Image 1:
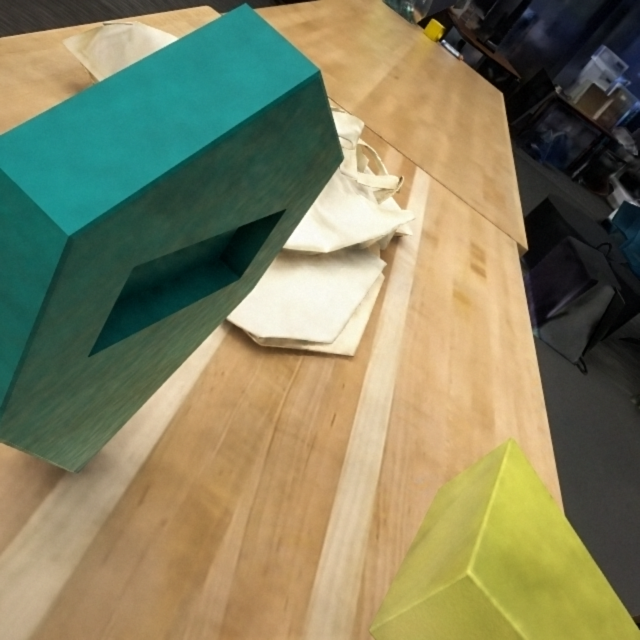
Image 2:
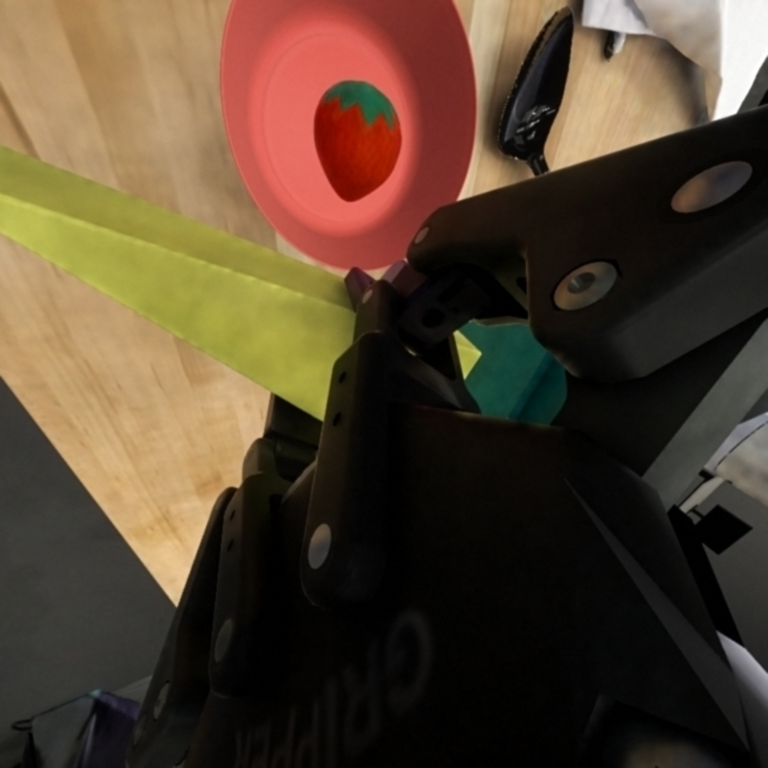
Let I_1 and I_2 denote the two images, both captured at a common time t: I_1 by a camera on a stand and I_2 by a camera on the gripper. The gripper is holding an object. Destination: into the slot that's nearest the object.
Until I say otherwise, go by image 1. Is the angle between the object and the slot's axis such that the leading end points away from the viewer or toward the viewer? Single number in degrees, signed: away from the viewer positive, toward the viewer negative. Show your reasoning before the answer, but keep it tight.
If it were straight, the object would be seen about 106° from end-on
It's seen about 105° from end-on
Its rear end leans 106 - 105 = 1° toward the viewer, so its leading end points away from the viewer
So: 1

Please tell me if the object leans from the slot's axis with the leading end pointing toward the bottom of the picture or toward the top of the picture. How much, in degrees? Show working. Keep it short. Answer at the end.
Leading end at (449, 519)
30 mm back along its center line: (520, 598)
If it were straight, that would be at (524, 592)
The difference has a component of 6.8 px toward the bottom of the picture
At about 3.38 px/mm, that's 6.8 / 3.38 = 2.0 mm
Its rear end leans asin(2.0 / 30) = 4° that way, so its leading end points toward the top of the picture
So: up, 4°

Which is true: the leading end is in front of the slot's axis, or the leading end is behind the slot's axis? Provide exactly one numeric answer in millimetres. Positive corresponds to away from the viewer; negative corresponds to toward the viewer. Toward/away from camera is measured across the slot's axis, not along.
0.3

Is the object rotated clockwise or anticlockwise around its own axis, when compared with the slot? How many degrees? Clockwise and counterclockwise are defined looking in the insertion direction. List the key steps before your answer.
Across its leading end, its midline runs from (408, 547) to (494, 489)
Matched to the slot, that would run from (410, 543) to (493, 493)
So it's rolled about 6° clockwise
So: clockwise, 6°
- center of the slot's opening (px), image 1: (198, 274)
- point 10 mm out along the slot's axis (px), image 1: (220, 295)
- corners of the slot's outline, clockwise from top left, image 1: (133, 267), (287, 208), (239, 279), (87, 358)
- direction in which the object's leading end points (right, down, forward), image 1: [-0.67, -0.73, 0.13]
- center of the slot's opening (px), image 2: (545, 402)
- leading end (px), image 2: (423, 394)
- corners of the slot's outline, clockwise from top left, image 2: (553, 341), (604, 367), (537, 461), (500, 428)
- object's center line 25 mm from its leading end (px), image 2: (382, 388)
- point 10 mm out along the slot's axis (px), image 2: (536, 401)
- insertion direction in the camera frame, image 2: [0.86, 0.07, 0.51]
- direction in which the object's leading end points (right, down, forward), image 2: [0.85, 0.14, 0.51]
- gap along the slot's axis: 109.3 mm
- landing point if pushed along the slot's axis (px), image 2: (544, 402)
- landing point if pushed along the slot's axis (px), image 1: (198, 275)

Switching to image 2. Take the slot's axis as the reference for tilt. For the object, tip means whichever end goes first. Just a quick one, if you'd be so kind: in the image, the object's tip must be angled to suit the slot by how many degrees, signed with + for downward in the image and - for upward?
-4°

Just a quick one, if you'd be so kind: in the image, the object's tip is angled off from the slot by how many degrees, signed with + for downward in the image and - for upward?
+4°
